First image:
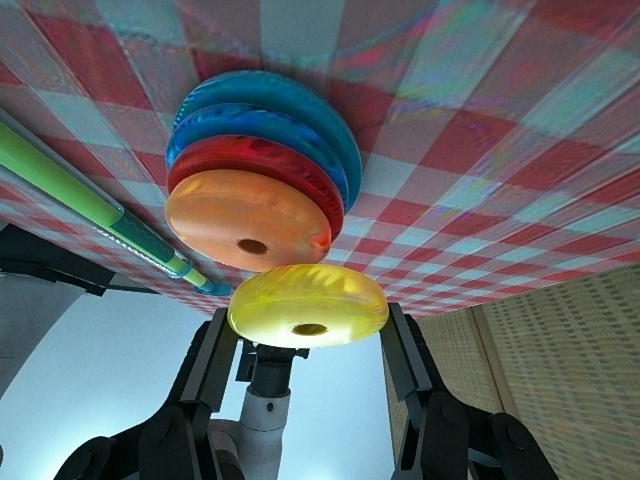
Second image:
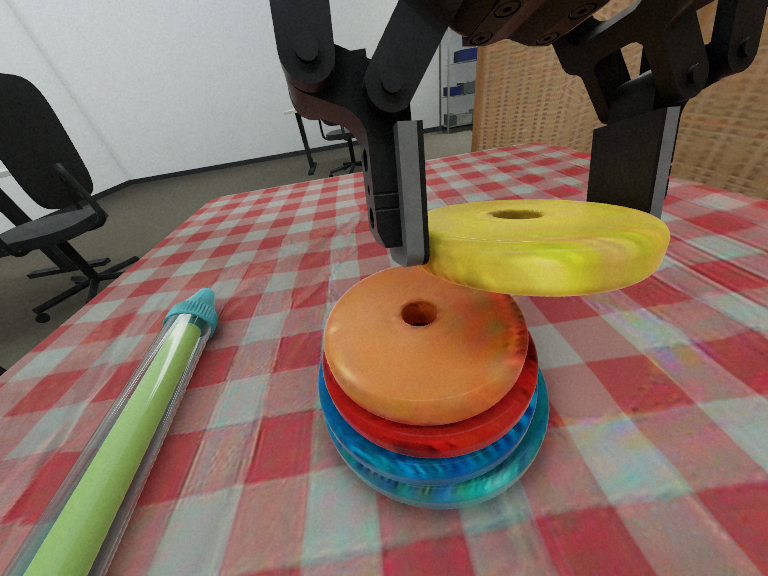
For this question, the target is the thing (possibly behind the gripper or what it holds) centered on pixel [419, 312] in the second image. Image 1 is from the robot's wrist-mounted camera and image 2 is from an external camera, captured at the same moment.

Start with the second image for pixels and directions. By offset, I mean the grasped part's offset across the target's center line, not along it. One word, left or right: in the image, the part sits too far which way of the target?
right
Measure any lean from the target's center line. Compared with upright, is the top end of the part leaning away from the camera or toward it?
away
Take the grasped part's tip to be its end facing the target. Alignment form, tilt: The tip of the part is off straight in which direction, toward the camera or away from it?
The tip is off straight by 13° toward the camera.
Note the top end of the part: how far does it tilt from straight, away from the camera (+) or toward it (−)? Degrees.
13°
